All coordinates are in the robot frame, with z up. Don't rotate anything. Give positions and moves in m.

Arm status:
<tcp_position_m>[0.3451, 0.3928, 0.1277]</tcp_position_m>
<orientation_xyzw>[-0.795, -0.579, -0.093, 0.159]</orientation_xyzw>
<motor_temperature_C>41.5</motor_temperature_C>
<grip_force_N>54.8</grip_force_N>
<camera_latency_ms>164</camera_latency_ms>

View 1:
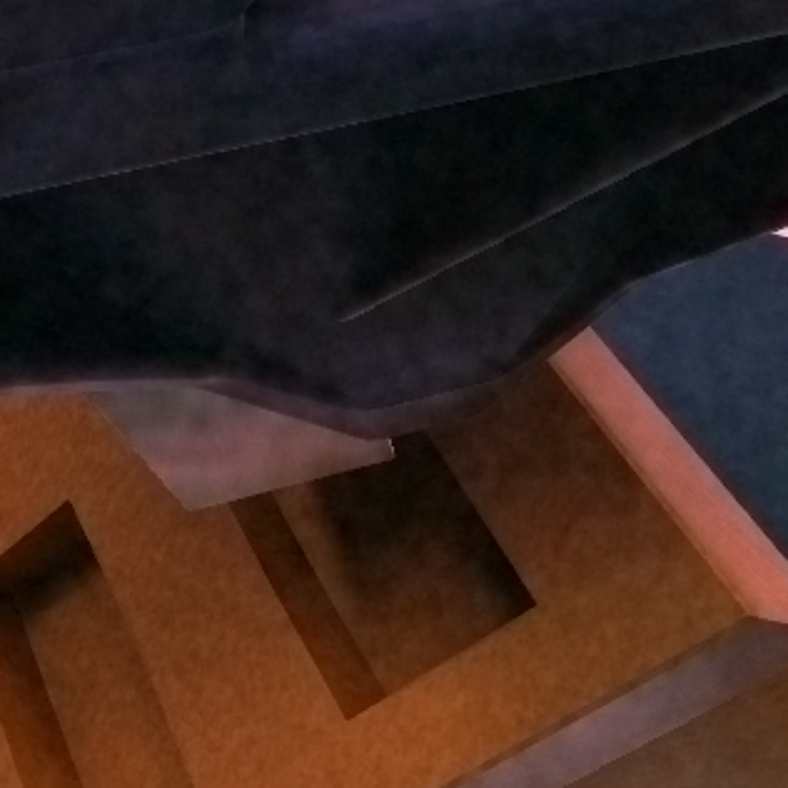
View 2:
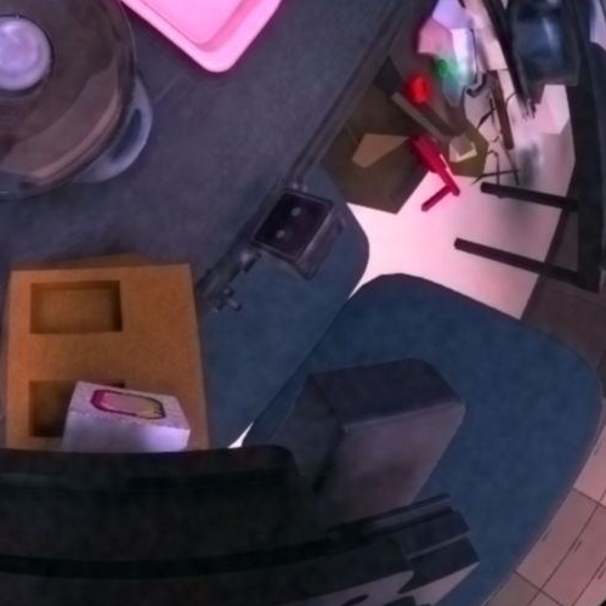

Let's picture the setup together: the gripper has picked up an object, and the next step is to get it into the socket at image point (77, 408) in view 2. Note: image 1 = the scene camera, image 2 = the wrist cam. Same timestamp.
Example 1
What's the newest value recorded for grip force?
54.8 N
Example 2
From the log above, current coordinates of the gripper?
[0.3451, 0.3928, 0.1277]
